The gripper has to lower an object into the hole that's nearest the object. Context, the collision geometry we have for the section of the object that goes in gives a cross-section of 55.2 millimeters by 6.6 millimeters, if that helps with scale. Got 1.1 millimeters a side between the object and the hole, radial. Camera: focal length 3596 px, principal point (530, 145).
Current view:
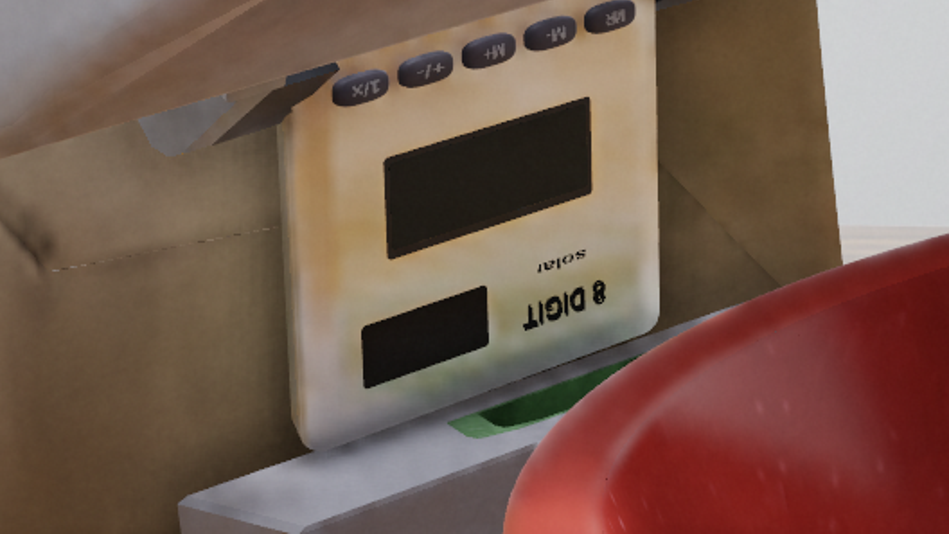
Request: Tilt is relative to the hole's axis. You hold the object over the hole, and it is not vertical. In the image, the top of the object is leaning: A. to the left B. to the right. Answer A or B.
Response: B
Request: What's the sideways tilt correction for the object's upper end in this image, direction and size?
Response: Left, 4.6°
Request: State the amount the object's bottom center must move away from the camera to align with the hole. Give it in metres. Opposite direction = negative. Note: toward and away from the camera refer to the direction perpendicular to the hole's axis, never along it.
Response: 0.0059
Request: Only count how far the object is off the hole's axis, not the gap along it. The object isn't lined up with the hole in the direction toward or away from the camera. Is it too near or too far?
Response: Too near
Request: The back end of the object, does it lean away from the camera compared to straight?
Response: No
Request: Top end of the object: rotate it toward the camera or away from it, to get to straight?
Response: Away
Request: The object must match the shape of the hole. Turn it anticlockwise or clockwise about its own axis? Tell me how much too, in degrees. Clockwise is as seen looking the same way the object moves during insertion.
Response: 0.2 degrees anticlockwise
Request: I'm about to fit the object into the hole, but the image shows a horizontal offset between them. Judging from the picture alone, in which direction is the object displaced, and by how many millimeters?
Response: Left, 22.2 mm.
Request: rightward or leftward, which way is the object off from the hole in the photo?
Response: leftward
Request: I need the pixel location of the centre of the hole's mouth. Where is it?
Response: (667, 360)
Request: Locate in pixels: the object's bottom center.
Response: (481, 386)
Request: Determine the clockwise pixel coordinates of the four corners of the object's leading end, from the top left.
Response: (287, 447), (631, 321), (657, 331), (313, 458)
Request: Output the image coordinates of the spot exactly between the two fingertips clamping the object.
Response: (411, 20)
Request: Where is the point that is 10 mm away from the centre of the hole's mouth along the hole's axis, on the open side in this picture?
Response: (659, 279)
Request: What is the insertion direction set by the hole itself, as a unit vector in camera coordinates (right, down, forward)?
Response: [0.11, 0.97, 0.20]
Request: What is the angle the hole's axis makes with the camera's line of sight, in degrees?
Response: 74.7
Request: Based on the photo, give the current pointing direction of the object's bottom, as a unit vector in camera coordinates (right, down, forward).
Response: [0.03, 0.95, 0.32]
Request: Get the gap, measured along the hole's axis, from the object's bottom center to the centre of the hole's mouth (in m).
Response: 0.0009
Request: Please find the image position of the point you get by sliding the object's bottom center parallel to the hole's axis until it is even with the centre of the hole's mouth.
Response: (482, 394)
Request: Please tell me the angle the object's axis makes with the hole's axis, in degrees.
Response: 8.3
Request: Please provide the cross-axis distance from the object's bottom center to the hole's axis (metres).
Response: 0.0230
